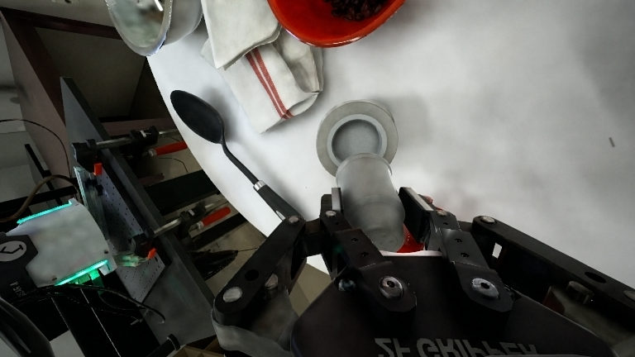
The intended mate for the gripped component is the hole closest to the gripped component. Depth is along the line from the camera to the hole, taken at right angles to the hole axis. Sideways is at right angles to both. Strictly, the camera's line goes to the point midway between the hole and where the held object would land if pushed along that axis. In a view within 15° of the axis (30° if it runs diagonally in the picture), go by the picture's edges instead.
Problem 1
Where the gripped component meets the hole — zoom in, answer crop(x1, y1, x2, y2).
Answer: crop(240, 50, 450, 260)
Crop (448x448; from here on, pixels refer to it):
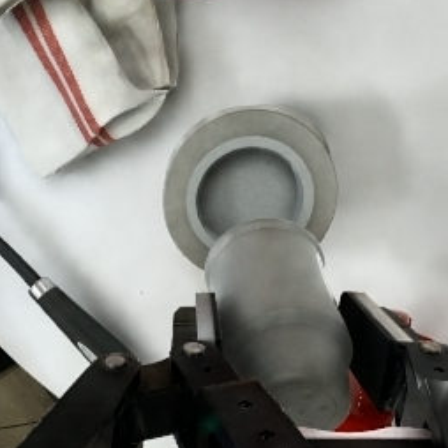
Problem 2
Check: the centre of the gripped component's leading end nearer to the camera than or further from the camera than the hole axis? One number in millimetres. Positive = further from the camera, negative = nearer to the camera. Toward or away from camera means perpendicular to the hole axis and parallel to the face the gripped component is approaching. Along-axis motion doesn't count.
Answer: 18.2
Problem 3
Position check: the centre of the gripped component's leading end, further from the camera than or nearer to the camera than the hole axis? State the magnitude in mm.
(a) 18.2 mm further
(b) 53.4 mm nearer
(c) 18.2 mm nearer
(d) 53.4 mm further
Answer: a
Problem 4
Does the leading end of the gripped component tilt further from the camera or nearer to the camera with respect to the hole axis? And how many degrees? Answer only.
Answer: 10 degrees nearer
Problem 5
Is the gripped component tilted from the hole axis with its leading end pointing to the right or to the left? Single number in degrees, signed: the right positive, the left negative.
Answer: 6
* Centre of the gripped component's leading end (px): [263, 268]
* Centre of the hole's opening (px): [249, 201]
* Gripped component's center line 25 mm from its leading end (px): [272, 307]
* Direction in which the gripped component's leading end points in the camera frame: [0.04, -0.55, 0.83]
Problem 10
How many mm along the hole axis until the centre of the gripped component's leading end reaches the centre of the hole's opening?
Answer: Unclear at this size: probably 11 to 34 mm. A closer look would help.
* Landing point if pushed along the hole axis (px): [252, 244]
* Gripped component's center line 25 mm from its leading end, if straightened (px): [275, 295]
